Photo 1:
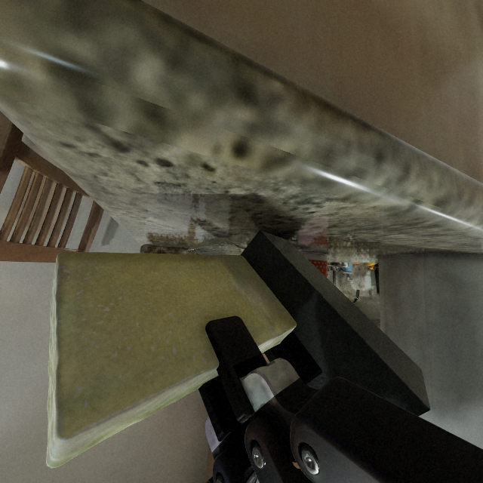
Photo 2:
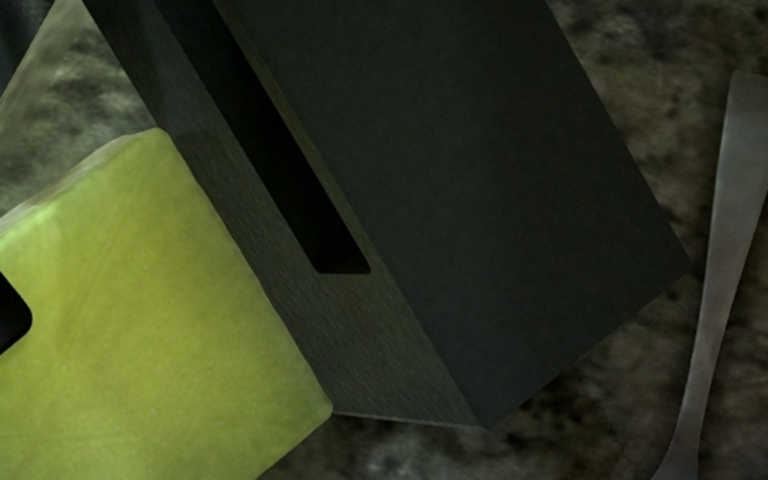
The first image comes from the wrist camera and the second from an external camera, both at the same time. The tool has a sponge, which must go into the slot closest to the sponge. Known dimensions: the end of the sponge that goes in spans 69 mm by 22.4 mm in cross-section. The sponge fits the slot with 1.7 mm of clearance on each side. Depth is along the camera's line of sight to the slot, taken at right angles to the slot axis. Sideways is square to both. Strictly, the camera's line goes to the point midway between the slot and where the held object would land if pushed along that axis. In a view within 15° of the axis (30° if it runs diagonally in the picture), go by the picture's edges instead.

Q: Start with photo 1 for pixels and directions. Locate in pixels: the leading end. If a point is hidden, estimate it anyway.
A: (259, 294)

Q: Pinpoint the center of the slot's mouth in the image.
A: (276, 333)

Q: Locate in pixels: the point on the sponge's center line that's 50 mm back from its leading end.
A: (207, 305)

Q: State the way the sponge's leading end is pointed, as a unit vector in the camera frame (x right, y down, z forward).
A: [0.69, 0.07, 0.72]

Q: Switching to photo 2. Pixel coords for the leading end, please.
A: (230, 271)

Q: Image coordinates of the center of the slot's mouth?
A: (253, 120)

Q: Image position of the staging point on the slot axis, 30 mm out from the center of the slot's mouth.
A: (134, 204)

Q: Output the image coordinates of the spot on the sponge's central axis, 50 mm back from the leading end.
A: (43, 413)

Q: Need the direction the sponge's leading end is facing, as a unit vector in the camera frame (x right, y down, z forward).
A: [0.69, -0.54, 0.48]

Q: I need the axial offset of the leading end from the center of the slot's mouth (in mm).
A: 14.5 mm

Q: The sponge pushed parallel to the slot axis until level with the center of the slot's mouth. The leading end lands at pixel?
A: (284, 231)

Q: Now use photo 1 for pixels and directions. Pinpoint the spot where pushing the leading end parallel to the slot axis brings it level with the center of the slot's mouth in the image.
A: (269, 293)

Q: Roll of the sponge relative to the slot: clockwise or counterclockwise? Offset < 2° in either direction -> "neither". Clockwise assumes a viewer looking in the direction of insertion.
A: neither

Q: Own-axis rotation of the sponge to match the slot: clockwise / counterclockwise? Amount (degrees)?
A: clockwise, 1°

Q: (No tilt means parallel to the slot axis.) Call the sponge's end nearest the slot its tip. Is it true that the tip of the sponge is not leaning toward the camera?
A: No

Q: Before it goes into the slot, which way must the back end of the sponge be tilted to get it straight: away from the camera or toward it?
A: The back end must be tilted 5° toward the camera.

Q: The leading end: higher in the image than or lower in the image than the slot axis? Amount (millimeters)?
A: higher, 30.3 mm

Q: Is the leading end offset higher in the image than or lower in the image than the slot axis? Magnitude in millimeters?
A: higher, 30.3 mm

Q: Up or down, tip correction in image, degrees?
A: Down 3°

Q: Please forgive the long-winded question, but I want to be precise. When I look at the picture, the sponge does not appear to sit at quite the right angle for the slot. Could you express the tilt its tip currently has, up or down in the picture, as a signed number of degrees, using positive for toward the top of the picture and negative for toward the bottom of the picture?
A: +3°
